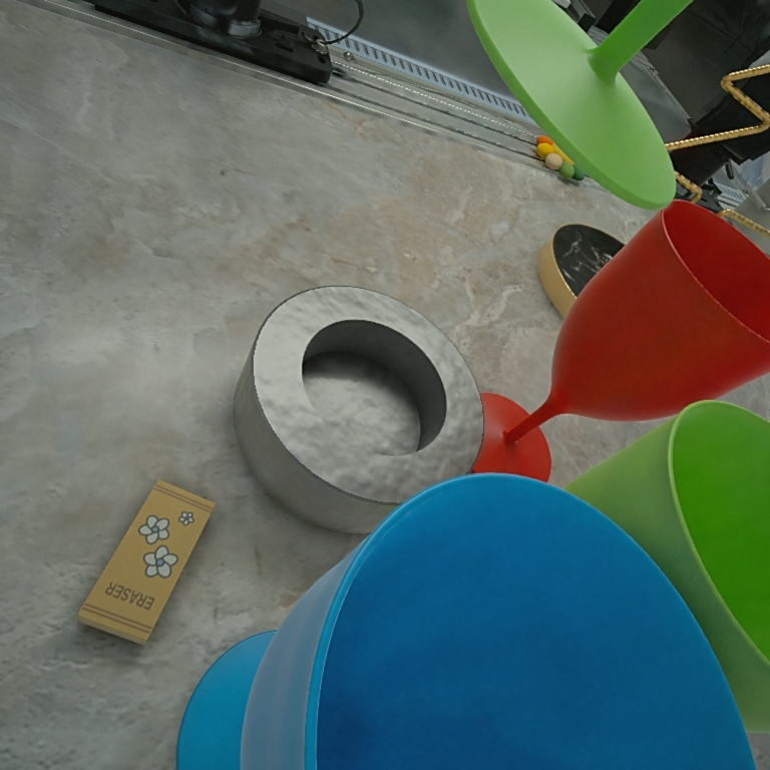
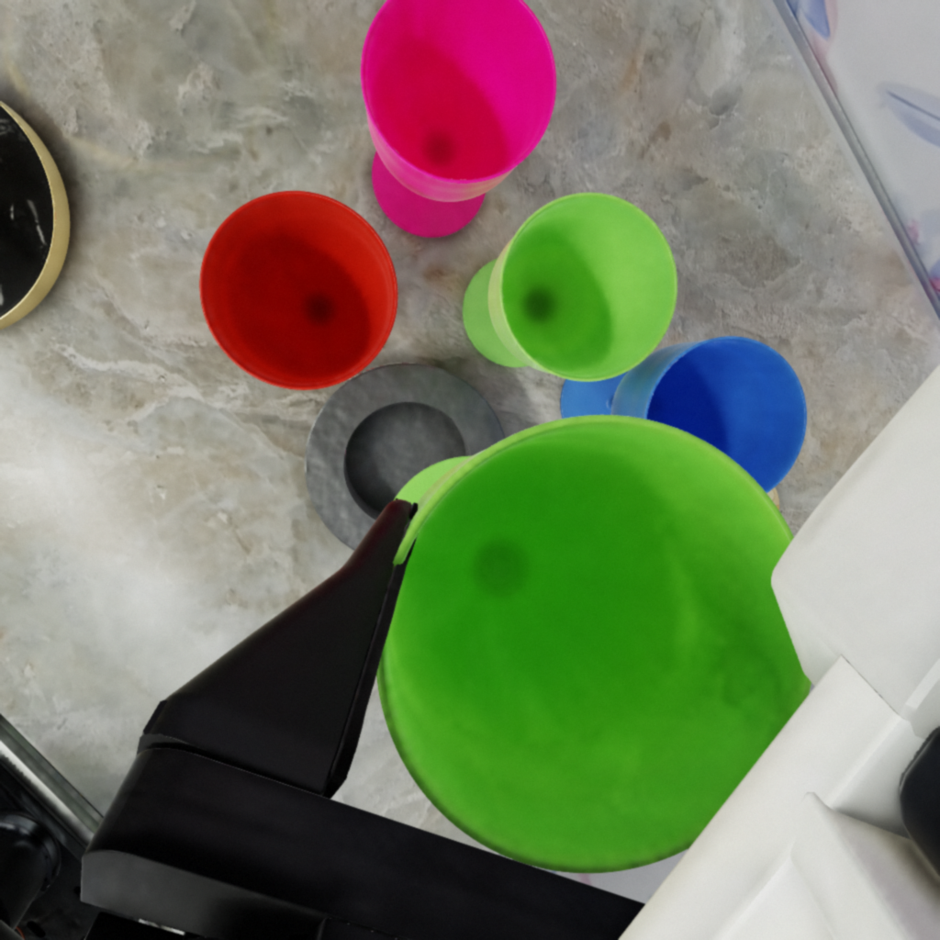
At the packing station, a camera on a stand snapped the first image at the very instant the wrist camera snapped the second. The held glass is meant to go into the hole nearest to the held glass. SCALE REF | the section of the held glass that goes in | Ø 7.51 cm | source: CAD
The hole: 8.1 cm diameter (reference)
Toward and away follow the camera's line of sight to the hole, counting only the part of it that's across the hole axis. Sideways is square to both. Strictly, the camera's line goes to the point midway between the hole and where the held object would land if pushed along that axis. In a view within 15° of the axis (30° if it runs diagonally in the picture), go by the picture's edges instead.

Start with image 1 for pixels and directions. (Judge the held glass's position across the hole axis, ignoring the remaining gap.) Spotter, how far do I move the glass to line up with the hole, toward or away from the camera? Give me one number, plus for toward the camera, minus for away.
-19.3 mm
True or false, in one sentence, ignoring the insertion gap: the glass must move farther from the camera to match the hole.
True, it must move farther from the camera.
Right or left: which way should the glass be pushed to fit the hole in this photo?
It should be pushed to the right.
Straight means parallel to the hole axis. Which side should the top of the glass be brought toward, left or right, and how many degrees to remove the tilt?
Left, 9°
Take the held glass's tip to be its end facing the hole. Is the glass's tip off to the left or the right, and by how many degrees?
The left, 9°
